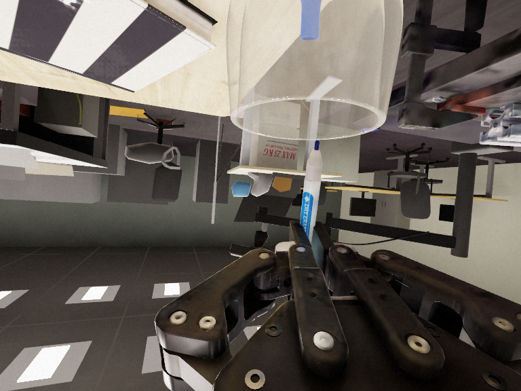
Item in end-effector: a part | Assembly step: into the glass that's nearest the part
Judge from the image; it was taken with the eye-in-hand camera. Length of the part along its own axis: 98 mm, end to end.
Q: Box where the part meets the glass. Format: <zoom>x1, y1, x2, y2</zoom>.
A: <zoom>160, 0, 460, 300</zoom>
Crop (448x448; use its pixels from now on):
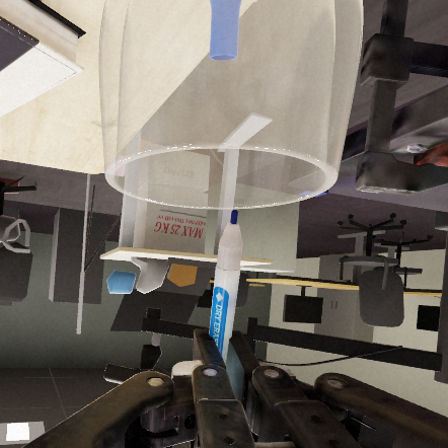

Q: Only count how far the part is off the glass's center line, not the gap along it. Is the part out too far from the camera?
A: Yes

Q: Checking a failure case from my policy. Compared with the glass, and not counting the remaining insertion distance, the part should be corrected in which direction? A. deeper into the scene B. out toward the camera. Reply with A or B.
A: B

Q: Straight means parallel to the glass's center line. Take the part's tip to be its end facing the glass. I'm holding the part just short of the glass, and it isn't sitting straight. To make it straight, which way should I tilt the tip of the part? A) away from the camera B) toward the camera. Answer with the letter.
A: A

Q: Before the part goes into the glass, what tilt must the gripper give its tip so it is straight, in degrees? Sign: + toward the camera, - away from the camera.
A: -26°

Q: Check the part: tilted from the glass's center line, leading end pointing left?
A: No

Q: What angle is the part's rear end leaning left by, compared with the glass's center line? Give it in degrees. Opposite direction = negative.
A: 3

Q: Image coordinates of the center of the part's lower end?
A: (235, 209)

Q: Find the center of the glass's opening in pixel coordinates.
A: (215, 186)

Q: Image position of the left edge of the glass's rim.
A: (117, 185)

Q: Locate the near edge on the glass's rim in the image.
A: (213, 149)

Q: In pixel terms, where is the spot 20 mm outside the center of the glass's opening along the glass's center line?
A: (211, 242)

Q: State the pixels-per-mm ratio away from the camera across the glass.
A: 0.8

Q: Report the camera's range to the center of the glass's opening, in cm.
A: 14.1 cm

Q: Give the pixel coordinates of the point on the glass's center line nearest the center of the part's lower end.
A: (213, 207)

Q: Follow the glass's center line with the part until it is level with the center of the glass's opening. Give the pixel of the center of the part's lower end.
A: (236, 189)
